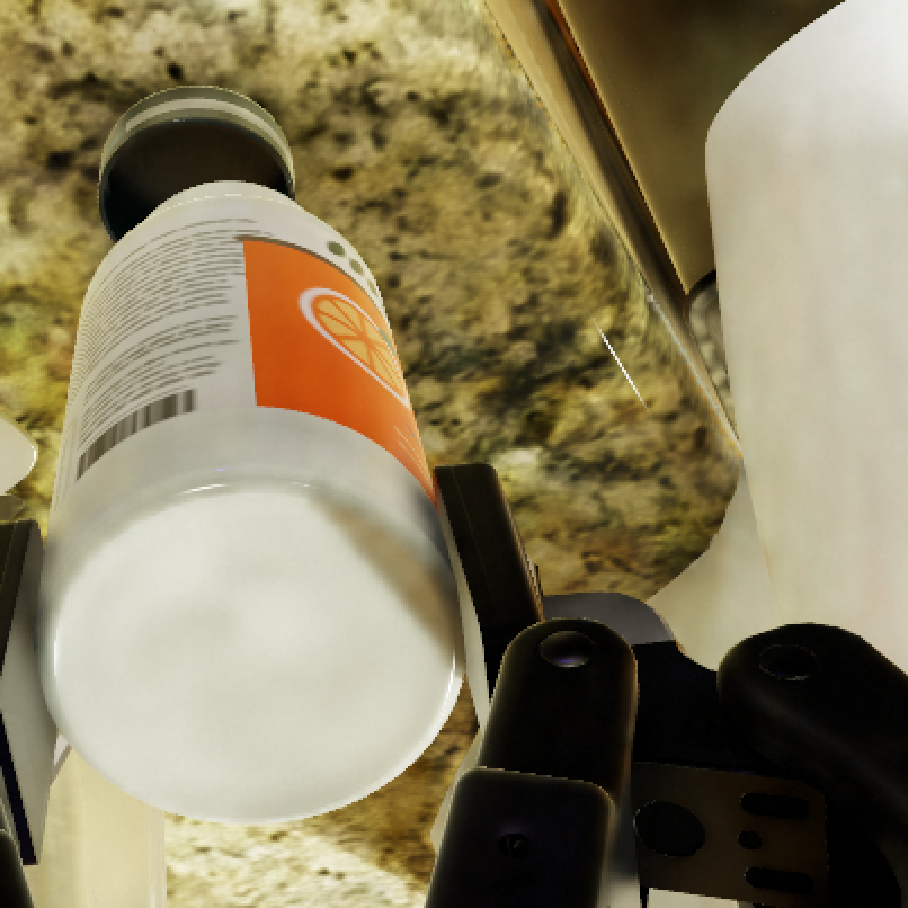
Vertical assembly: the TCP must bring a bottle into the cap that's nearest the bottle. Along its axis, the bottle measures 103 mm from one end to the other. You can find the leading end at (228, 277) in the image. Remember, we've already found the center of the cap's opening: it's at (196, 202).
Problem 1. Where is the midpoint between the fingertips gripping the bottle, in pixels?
(244, 545)
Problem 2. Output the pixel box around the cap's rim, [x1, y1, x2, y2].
[104, 123, 289, 276]
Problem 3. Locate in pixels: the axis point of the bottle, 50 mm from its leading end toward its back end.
(237, 422)
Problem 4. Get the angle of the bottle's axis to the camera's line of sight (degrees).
25°
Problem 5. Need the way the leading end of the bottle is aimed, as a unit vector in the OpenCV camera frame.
[0.01, -0.36, 0.93]
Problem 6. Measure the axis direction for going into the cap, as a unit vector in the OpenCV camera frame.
[0.02, -0.55, 0.84]
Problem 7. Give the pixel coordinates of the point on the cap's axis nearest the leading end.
(195, 314)
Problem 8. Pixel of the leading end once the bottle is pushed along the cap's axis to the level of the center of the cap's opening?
(226, 167)
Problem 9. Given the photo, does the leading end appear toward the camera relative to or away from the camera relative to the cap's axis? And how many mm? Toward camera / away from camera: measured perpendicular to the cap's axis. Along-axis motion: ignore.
Toward, 8.5 mm
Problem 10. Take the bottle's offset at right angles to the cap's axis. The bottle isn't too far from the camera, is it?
No, it isn't.
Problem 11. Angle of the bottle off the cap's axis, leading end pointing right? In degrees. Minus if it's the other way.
-1
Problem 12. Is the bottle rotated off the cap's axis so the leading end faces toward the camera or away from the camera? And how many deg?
Away, 12°
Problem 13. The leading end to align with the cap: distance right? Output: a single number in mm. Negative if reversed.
-6.0
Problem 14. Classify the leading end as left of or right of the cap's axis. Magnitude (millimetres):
Right, 6.0 mm
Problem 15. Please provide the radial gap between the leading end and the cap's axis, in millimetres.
10.4 mm
